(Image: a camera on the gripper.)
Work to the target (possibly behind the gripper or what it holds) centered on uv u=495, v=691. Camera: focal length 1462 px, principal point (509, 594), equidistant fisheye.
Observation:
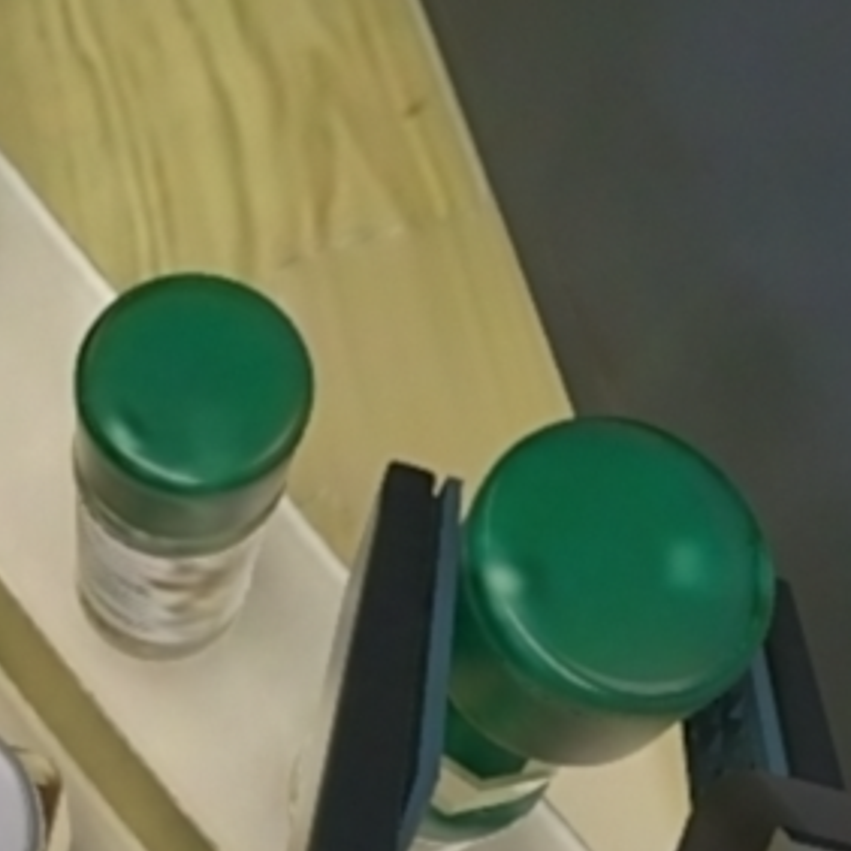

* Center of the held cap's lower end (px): (562, 630)
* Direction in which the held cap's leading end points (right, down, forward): [-0.29, 0.38, 0.88]
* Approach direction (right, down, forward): [-0.27, 0.30, 0.92]
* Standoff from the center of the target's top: 31.0 mm
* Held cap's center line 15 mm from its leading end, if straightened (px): (603, 593)
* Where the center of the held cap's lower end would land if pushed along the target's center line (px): (495, 691)
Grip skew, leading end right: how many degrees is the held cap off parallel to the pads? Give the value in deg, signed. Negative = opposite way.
-1
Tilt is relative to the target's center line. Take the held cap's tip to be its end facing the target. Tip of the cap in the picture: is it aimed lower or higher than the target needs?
lower
